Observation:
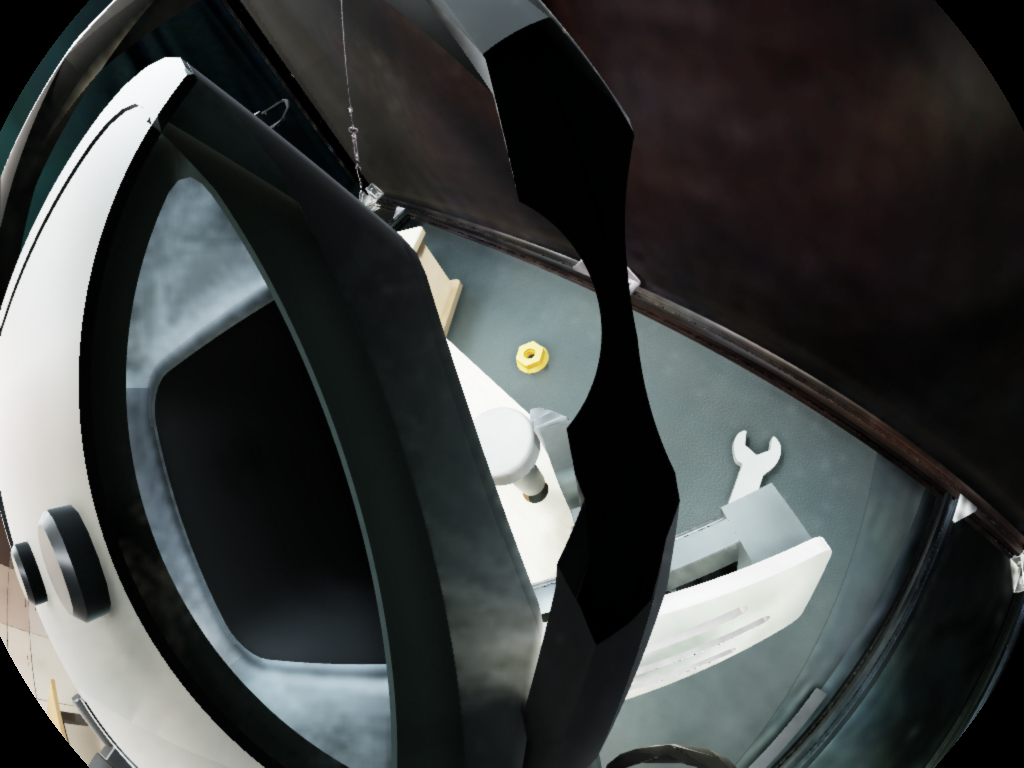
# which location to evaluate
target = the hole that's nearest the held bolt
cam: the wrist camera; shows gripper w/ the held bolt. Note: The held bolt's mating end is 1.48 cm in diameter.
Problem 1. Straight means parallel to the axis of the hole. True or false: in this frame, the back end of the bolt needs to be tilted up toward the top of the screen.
False

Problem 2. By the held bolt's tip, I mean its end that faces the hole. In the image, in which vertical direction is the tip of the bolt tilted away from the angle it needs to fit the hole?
Down
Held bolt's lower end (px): [532, 483]
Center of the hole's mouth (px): [535, 490]
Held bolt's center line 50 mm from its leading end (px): [499, 445]
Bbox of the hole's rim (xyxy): [522, 477, 548, 503]
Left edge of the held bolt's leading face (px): [519, 484]
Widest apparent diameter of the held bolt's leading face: 27 px
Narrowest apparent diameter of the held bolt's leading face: 24 px
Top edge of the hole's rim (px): [535, 477]
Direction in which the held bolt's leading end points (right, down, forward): [0.33, 0.54, 0.77]
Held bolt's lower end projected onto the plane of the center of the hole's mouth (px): [539, 489]
